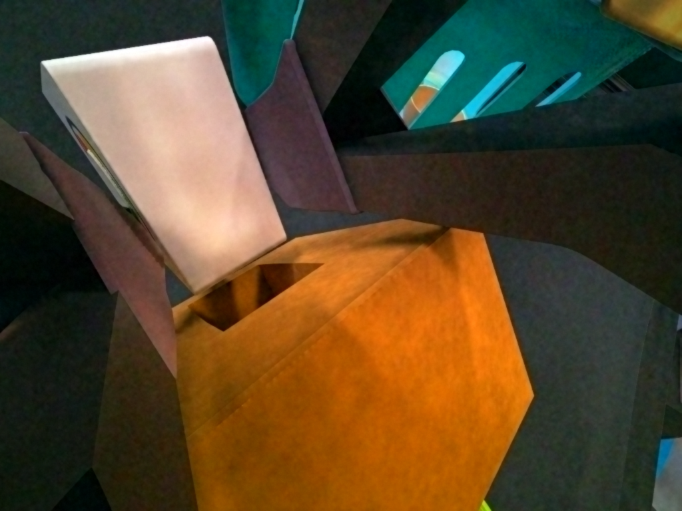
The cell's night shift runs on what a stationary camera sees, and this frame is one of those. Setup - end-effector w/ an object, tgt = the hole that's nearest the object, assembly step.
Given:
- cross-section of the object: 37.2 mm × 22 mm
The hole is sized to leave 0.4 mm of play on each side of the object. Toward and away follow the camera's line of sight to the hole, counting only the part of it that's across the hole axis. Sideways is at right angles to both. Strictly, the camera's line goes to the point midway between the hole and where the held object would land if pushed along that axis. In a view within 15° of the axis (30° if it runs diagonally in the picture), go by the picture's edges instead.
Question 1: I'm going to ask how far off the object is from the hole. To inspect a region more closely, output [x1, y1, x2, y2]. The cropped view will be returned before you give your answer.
[40, 0, 430, 390]
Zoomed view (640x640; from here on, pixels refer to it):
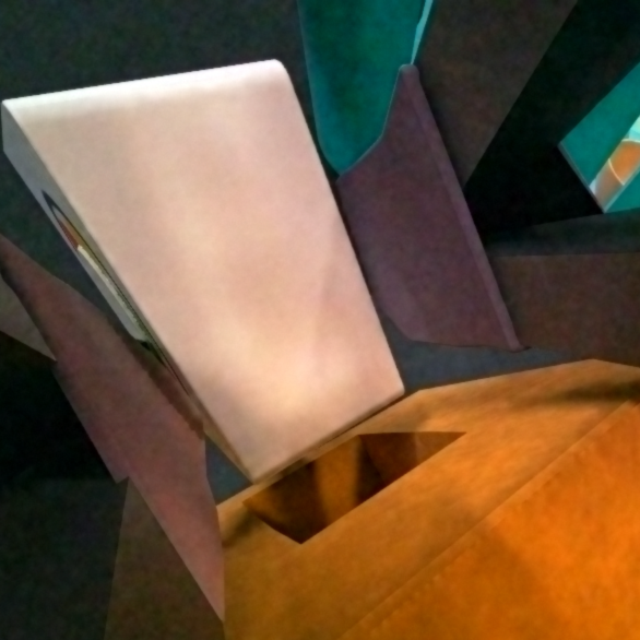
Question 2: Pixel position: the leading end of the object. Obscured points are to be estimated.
[282, 401]
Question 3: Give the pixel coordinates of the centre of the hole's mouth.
[338, 472]
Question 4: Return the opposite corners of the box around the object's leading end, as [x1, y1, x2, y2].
[179, 348, 408, 491]
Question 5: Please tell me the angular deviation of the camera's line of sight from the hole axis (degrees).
78
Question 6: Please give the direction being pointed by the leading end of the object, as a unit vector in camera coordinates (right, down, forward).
[0.21, 0.81, 0.55]
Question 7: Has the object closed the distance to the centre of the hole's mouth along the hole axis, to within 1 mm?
no
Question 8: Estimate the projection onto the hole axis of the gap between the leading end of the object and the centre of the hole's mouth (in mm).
11.7
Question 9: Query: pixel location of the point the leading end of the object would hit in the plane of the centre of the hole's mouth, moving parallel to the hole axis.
[321, 468]
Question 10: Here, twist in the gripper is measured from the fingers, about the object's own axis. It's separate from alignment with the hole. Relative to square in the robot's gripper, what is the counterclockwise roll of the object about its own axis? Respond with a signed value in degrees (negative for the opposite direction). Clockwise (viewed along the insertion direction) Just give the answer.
4
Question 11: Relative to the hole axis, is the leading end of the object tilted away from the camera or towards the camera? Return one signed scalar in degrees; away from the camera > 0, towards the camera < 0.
21
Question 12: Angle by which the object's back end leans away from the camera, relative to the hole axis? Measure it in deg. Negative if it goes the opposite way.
-21
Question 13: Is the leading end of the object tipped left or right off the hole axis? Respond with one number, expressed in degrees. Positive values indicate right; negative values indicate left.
-2
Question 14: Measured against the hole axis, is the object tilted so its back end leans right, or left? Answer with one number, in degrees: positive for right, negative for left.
2
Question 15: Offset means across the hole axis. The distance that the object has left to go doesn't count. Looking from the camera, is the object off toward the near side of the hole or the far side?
Far side
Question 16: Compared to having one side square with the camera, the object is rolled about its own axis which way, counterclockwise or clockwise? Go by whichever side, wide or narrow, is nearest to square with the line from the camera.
counterclockwise
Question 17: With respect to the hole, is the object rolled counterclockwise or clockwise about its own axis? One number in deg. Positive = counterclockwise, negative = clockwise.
-1
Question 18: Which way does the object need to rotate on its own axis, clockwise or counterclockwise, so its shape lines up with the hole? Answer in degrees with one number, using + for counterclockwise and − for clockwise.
1
